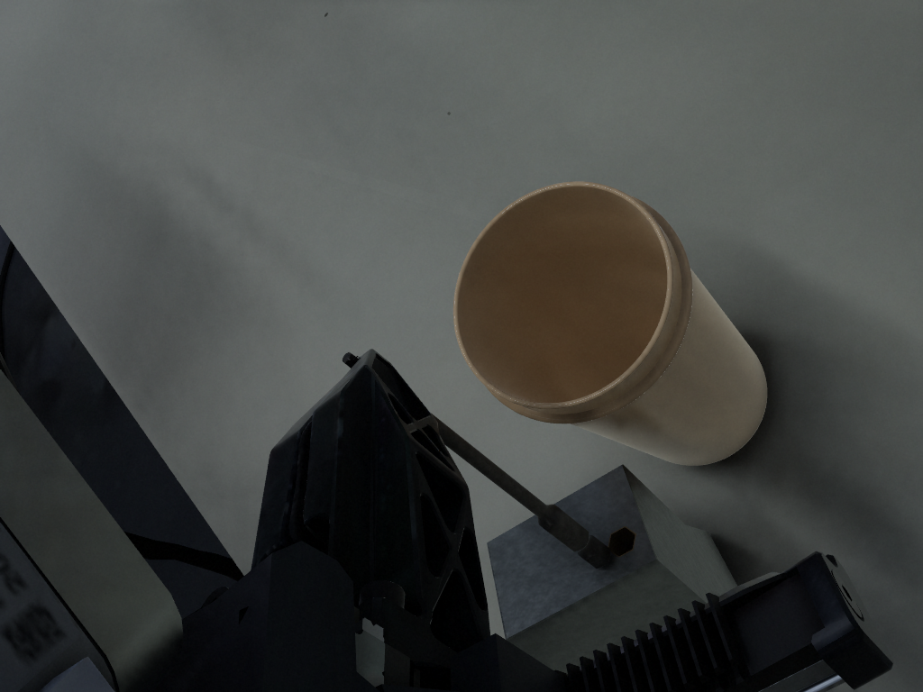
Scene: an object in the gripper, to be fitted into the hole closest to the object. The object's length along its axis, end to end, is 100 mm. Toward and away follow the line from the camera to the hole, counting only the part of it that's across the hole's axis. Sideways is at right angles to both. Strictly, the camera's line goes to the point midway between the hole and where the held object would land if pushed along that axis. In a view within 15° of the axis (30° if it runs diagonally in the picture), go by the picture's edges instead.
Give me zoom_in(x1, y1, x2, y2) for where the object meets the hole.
zoom_in(510, 500, 650, 640)
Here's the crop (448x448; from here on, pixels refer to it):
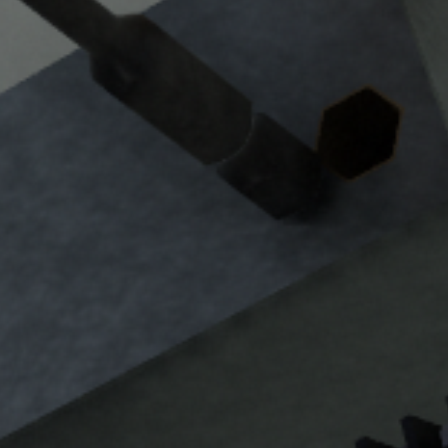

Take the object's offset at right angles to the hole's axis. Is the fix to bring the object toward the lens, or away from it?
Toward the lens, 1.3 mm.

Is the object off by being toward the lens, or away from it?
Away from the lens, 1.3 mm.

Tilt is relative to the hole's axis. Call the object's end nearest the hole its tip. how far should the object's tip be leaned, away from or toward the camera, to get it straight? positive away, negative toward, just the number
-2°

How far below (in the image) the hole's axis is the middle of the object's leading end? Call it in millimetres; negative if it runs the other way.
6.6

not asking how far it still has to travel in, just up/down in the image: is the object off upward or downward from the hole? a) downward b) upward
a

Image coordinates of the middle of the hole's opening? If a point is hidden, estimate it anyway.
(357, 132)

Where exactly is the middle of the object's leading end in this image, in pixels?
(291, 183)

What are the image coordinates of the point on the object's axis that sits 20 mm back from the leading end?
(162, 82)

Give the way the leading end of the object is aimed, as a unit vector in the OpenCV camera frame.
[0.59, 0.53, 0.60]

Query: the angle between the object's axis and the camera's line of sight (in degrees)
38°

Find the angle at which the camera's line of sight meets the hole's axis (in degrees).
39°

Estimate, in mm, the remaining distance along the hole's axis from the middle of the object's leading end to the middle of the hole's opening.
0.9 mm

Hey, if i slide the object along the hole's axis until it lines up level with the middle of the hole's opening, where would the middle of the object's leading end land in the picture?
(297, 188)
